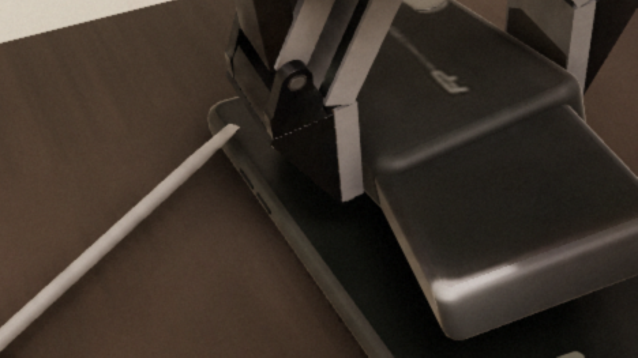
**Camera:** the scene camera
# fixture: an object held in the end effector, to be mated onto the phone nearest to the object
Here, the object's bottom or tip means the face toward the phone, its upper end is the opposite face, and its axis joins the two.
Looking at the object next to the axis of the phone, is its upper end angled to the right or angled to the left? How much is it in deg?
left, 10 degrees

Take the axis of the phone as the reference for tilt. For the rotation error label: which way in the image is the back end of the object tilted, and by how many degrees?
Left, 10°

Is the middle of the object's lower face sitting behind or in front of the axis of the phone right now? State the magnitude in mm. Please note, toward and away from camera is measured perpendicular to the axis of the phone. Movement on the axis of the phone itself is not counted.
in front, 2.8 mm

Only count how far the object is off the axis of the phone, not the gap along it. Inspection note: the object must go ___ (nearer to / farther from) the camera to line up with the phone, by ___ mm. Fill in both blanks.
Farther from, 2.8 mm

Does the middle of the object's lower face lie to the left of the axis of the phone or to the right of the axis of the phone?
right

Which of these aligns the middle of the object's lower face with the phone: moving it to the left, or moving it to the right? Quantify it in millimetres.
left, 9.0 mm

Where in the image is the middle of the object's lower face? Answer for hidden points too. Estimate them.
(453, 152)

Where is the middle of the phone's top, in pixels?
(417, 202)

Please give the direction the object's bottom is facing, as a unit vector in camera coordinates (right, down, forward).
[0.29, 0.84, 0.45]

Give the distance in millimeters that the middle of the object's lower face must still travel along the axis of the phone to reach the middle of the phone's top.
19.1 mm

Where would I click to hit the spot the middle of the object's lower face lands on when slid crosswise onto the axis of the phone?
(417, 145)

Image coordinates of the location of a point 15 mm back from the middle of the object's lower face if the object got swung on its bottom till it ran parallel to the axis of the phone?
(454, 105)

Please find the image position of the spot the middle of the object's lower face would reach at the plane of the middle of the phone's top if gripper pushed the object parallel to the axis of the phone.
(451, 210)
